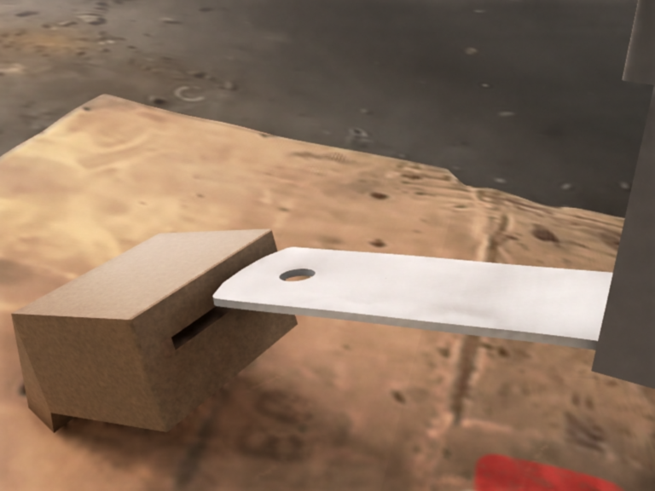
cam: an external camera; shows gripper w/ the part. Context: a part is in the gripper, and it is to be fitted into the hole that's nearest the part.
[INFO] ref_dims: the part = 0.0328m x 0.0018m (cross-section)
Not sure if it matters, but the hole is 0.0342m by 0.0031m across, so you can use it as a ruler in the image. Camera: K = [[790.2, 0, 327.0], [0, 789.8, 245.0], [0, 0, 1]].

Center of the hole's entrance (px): x=223, y=308
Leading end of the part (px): x=243, y=272
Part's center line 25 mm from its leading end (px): x=338, y=281
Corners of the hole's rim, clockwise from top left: x=171, y=337, x=264, y=271, x=268, y=283, x=175, y=350
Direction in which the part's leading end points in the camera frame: [-0.87, -0.06, 0.49]
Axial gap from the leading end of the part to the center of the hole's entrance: 3 mm
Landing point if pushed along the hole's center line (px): x=233, y=272
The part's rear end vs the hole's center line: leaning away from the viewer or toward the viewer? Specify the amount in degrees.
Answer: 6° away
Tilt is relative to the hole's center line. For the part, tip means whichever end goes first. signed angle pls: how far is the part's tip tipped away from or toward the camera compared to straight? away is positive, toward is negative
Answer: -6°
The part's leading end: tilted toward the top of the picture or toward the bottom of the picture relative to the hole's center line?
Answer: Up
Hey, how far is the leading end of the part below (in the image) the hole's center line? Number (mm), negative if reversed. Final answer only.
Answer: -8
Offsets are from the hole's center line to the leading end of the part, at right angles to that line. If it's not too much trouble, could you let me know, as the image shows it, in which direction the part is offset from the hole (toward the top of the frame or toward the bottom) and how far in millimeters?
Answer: Toward the top of the frame, 8 mm
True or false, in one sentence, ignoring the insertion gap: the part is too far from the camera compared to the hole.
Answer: True, it is too far from the camera.
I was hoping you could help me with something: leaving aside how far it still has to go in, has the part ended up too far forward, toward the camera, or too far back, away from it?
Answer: back
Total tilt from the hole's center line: 7°
